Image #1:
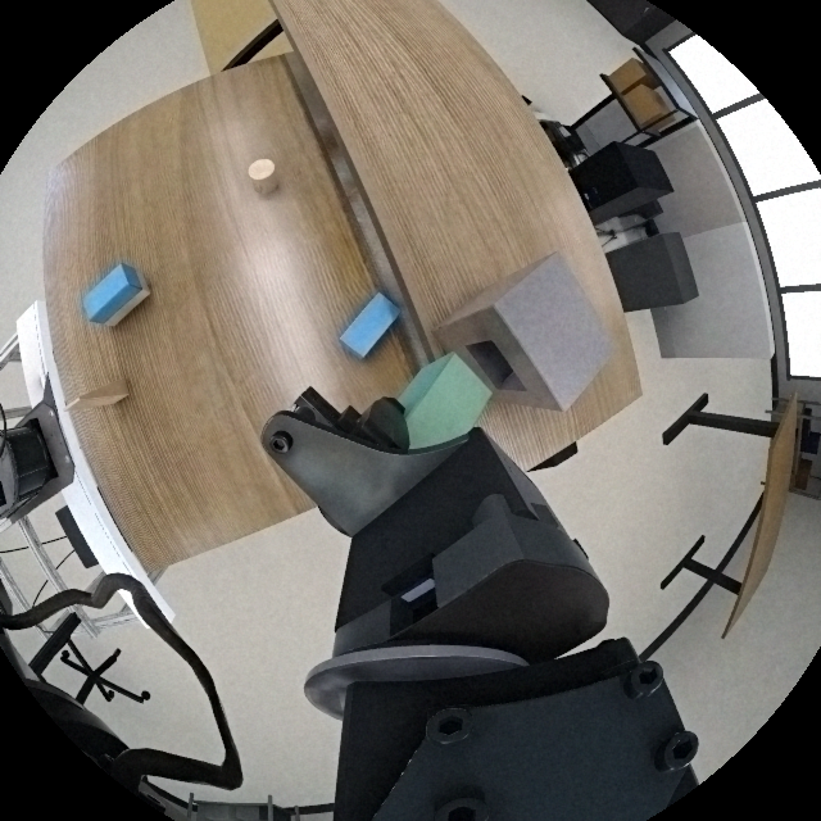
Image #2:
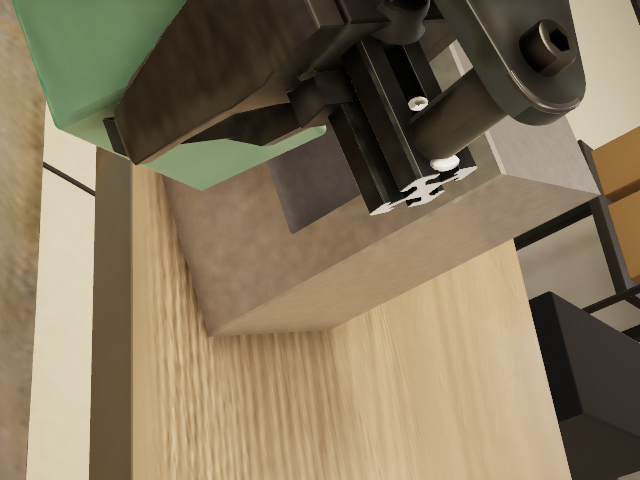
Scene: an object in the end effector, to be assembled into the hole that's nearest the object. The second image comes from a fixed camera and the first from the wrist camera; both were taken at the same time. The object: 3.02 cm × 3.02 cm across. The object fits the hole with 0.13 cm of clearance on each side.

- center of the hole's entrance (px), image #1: (494, 367)
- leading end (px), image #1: (456, 379)
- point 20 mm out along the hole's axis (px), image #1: (469, 391)
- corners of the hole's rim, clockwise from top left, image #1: (464, 345), (491, 339), (527, 391), (496, 389)
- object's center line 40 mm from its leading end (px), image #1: (417, 438)
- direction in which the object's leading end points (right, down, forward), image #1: [0.52, -0.72, 0.46]
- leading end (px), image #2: (239, 99)
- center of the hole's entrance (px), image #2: (321, 138)
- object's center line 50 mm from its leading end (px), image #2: (139, 22)
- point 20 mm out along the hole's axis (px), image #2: (263, 126)
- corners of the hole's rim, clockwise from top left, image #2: (249, 110), (352, 37), (403, 169), (291, 235)
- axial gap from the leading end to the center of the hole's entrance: 20.3 mm
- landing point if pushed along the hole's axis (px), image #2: (299, 113)
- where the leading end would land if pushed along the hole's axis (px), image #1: (483, 355)
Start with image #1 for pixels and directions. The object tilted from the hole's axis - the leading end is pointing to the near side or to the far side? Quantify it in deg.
far side, 20 deg
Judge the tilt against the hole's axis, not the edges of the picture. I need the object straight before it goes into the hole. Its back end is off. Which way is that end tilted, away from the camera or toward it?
Toward the camera.
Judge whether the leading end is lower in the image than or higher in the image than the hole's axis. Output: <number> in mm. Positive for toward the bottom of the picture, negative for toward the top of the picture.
-8.9
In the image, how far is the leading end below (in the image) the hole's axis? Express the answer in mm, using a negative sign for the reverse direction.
-8.9
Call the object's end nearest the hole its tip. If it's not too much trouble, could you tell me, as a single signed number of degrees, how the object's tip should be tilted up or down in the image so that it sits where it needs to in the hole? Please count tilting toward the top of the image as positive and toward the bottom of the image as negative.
-12°
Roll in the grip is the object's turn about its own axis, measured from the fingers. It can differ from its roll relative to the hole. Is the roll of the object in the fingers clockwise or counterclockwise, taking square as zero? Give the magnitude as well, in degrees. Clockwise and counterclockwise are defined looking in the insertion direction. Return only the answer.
clockwise, 1 deg
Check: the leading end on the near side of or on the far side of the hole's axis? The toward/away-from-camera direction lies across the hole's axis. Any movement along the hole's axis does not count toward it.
far side
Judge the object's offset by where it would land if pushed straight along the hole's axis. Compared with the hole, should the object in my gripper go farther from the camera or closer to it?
It should go closer to the camera.
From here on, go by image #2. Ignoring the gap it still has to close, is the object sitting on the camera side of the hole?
No
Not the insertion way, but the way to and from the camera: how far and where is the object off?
7.8 mm too far from the camera
